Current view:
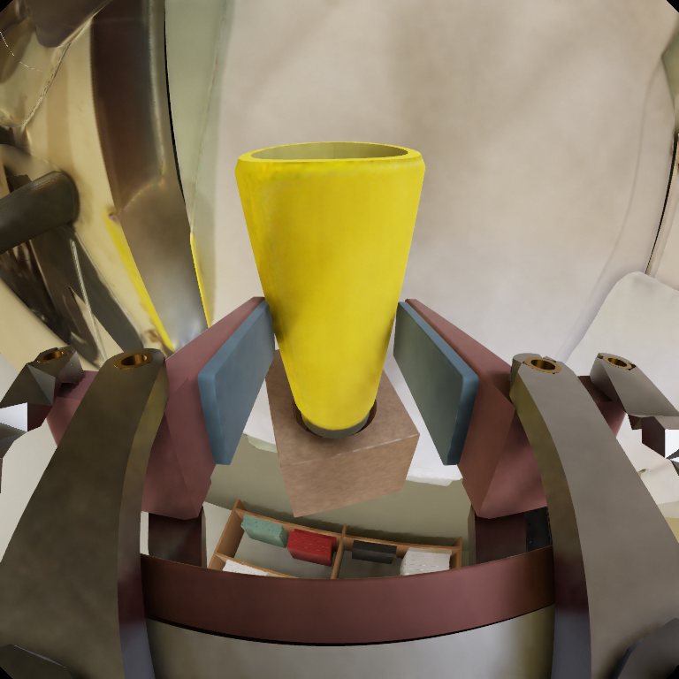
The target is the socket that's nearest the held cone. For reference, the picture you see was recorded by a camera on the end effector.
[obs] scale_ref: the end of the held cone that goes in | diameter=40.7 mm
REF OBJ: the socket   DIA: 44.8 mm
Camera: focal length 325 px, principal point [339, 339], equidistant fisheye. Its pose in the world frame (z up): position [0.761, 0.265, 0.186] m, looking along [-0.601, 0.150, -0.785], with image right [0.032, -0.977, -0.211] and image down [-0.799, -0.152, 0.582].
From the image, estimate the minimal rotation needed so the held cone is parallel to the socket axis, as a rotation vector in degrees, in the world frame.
[0, 3, 0]

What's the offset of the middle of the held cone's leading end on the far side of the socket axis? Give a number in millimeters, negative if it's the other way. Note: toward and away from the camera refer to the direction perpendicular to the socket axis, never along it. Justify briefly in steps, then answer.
Leading end at [335, 410], socket at [334, 403]
Gap along the axis ≈ 10.6 mm
Pushed straight in, it lands at [335, 424]
Its miss has a component of 20.1 px to the near side
Scale that way ≈ 1.48 px/mm
Offset = 20.1 / 1.48 = 13.6 mm
=> -13.6

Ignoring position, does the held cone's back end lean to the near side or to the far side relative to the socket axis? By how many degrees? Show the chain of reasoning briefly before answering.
Leading end at [335, 410]
50 mm back along its center line: [333, 325]
If it were straight, that would be at [334, 321]
The difference has a component of 4.1 px to the near side
At about 1.5 px/mm, that's 4.1 / 1.5 = 2.7 mm
Its back end leans asin(2.7 / 50) = 3° that way, so its leading end points to the far side
=> Near side, 3°

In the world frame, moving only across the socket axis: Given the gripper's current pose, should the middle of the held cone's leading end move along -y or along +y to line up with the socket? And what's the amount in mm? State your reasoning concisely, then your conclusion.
Move right ≈ -0.5 mm, along [0.03, -0.97, -0.23]
Move to the far side ≈ 13.6 mm, along [-0.01, 0.23, -0.97]
y: -0.5 × -0.97 + 13.6 × 0.23 = 3.6 mm
=> +y, 3.6 mm

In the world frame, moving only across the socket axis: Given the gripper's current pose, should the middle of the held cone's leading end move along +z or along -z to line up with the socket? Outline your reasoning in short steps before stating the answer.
Move right ≈ -0.5 mm, along [0.03, -0.97, -0.23]
Move to the far side ≈ 13.6 mm, along [-0.01, 0.23, -0.97]
z: -0.5 × -0.23 + 13.6 × -0.97 = -13.1 mm
=> -z

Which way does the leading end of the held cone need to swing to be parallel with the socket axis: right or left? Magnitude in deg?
Left, 1°

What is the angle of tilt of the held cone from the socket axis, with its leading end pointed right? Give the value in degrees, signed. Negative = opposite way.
+1

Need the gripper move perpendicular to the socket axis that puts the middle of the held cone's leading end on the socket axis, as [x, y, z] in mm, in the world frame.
[-0.1, 3.6, -13.1]
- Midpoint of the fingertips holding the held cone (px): [334, 327]
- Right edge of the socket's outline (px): [376, 403]
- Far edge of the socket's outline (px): [334, 374]
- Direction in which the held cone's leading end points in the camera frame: [0.01, 0.77, 0.64]
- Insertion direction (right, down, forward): [-0.01, 0.80, 0.60]
